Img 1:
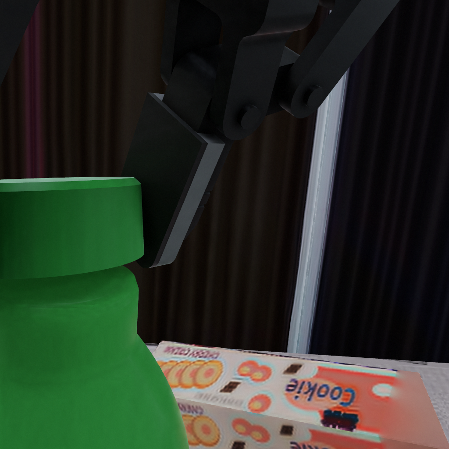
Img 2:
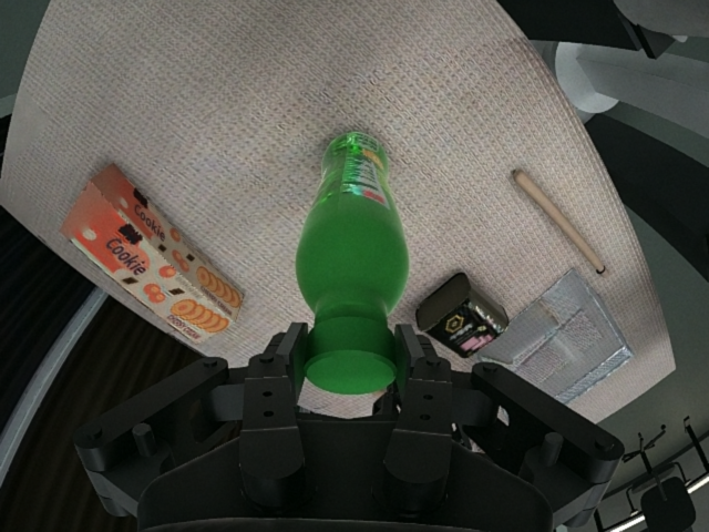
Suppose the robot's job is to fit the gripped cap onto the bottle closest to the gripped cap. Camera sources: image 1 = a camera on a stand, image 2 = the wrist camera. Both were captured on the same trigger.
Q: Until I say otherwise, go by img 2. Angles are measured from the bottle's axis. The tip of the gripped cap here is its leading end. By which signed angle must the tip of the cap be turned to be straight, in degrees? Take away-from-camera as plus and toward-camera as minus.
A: +10°
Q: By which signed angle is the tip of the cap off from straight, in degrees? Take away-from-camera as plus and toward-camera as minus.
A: -10°
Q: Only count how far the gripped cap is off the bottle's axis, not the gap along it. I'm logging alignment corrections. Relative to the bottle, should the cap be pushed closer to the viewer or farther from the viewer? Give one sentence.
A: It should be pushed closer to the viewer.
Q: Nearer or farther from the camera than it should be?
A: farther
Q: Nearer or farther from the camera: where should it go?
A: nearer
